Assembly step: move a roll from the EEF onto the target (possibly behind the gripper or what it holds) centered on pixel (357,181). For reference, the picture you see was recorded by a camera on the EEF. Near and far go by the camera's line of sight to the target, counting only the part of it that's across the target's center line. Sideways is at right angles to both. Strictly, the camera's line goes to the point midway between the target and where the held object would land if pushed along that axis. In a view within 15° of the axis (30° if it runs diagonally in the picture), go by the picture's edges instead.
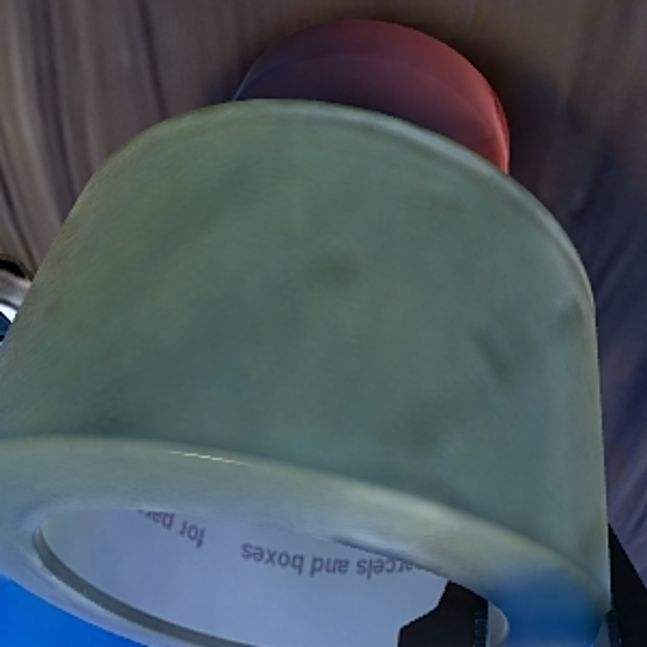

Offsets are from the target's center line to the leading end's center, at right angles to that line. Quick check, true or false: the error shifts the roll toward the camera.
False
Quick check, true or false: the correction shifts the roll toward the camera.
True
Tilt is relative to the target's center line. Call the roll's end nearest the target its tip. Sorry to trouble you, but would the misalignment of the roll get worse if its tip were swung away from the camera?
Yes
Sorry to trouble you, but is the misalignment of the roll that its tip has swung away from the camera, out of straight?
Yes
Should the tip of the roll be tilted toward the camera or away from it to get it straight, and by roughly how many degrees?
Toward the camera, 2°
